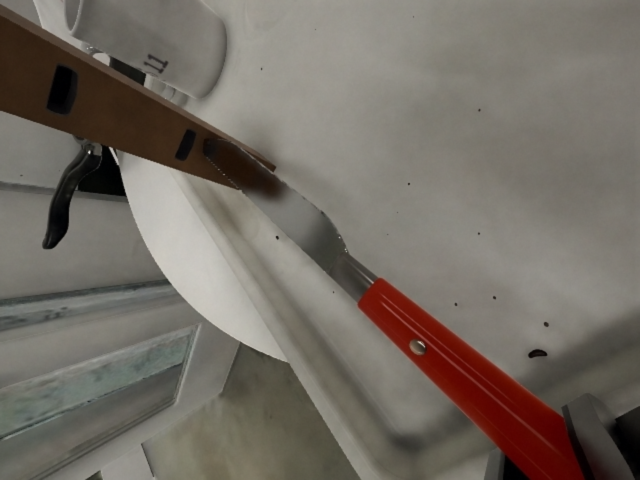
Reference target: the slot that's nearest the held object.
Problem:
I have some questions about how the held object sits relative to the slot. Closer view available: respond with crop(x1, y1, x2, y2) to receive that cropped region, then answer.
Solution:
crop(170, 90, 270, 190)
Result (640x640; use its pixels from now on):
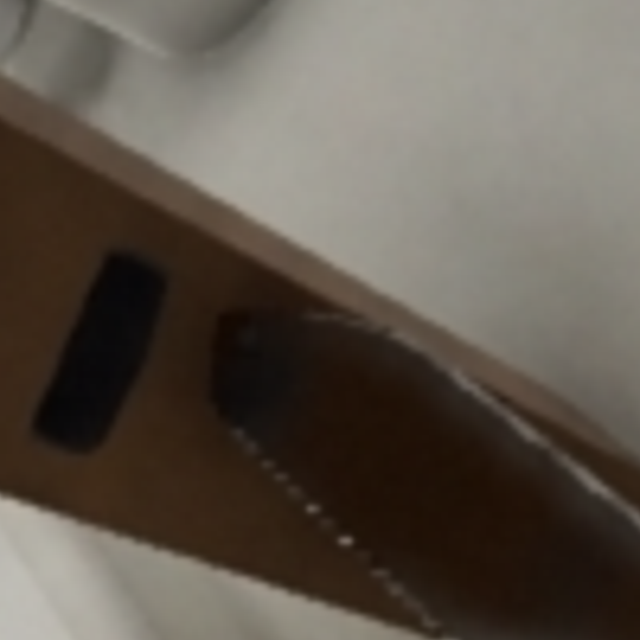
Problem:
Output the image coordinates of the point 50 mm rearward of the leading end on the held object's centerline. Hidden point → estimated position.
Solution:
(523, 590)
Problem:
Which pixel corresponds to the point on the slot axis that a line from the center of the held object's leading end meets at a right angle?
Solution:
(110, 361)
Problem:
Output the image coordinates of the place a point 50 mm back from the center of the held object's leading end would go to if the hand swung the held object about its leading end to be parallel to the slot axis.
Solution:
(507, 597)
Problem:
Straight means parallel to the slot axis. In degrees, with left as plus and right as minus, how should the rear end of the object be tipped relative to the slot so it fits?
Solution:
+2°
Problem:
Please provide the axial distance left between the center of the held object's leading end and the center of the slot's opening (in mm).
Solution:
1.1 mm
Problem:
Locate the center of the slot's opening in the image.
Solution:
(105, 356)
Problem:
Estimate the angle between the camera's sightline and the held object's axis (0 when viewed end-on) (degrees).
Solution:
30°
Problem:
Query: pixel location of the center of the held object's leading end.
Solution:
(220, 327)
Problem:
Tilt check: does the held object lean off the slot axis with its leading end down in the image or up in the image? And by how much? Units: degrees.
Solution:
0°
